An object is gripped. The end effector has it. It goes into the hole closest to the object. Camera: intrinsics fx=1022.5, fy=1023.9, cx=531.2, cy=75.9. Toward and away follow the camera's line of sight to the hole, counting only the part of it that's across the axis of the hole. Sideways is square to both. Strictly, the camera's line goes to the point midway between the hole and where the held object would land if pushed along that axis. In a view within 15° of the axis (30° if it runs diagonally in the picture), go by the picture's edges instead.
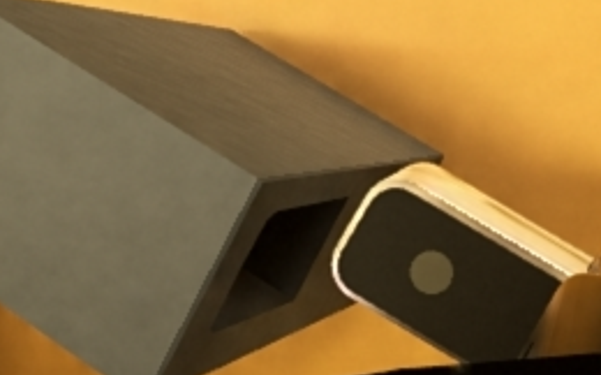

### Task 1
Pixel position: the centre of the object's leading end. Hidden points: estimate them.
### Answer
(367, 209)
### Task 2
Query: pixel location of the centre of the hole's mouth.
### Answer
(283, 260)
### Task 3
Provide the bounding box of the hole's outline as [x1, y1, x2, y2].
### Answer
[204, 196, 349, 336]
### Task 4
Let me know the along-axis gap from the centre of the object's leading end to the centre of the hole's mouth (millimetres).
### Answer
7 mm
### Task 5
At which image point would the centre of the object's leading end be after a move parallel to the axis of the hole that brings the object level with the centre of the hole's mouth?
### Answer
(325, 183)
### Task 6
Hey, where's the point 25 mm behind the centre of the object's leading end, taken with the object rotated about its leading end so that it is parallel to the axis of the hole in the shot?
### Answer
(517, 302)
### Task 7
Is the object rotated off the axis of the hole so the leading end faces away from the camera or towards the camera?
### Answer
towards
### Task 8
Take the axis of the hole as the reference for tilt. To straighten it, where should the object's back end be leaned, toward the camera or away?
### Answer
It should be leaned toward the camera.
